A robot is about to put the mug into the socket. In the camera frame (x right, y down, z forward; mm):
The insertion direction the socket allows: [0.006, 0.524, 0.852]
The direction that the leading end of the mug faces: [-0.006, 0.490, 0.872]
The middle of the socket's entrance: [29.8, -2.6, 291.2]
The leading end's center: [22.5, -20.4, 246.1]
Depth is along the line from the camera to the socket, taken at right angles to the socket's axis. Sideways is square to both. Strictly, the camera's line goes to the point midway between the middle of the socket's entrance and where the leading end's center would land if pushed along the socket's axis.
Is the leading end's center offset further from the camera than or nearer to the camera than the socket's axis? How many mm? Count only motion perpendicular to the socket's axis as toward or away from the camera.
Nearer, 9.5 mm
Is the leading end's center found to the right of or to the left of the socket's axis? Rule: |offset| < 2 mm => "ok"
Left
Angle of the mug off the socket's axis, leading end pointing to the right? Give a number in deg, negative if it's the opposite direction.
-1
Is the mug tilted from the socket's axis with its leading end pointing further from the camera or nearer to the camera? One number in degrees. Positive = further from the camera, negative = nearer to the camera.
2
